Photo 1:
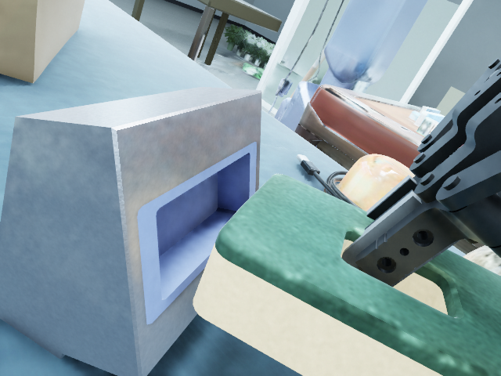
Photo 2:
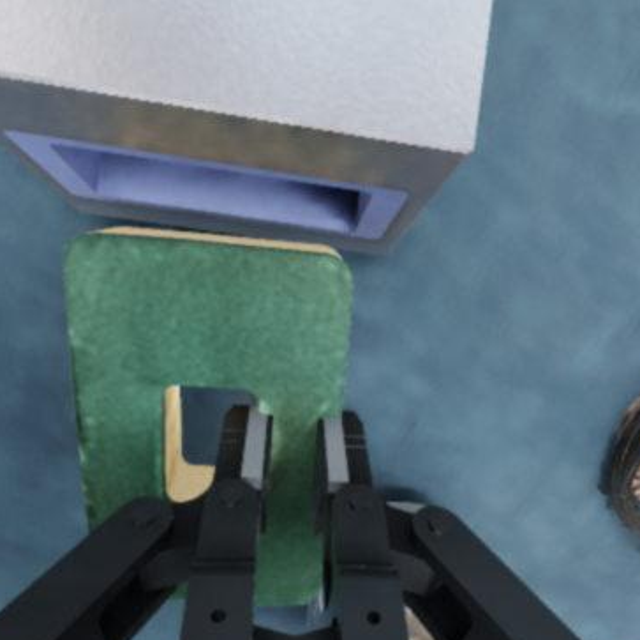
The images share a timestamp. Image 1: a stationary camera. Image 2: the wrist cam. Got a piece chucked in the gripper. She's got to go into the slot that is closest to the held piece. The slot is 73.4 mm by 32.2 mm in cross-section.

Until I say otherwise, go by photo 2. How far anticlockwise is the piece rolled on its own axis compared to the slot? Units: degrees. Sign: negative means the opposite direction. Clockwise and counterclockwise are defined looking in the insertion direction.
-1
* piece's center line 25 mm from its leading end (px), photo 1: (297, 256)
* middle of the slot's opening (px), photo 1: (214, 213)
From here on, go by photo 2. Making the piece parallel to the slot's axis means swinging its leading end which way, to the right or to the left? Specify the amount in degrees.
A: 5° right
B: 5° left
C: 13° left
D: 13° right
A
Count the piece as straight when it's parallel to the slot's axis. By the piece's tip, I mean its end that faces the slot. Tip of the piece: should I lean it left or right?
Right.
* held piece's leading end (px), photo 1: (238, 226)
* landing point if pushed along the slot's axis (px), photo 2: (224, 199)
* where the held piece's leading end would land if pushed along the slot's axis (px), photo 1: (214, 221)
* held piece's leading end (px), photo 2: (220, 238)
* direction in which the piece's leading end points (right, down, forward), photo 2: [0.10, -0.93, -0.37]
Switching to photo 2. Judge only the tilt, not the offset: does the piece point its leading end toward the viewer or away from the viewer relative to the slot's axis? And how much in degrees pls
18° toward
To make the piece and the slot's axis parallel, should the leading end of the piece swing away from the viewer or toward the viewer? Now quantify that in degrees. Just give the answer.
18° away
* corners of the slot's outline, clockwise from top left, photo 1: (155, 210), (250, 151), (248, 215), (162, 302)
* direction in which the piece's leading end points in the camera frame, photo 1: [-0.89, -0.43, 0.18]
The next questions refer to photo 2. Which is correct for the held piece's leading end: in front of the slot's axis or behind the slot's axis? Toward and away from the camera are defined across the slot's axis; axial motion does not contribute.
behind
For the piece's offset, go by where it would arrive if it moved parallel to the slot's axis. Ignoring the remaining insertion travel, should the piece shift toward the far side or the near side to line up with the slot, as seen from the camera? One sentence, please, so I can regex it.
It should shift toward the near side.
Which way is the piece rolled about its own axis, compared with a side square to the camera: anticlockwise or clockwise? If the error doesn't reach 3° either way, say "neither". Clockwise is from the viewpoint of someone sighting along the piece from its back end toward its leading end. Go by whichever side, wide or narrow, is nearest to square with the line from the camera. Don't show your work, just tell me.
anticlockwise
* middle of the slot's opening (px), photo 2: (222, 194)
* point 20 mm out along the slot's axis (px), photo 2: (214, 272)
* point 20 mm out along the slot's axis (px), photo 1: (262, 222)
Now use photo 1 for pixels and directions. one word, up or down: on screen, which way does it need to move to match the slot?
up
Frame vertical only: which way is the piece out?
Toward the bottom
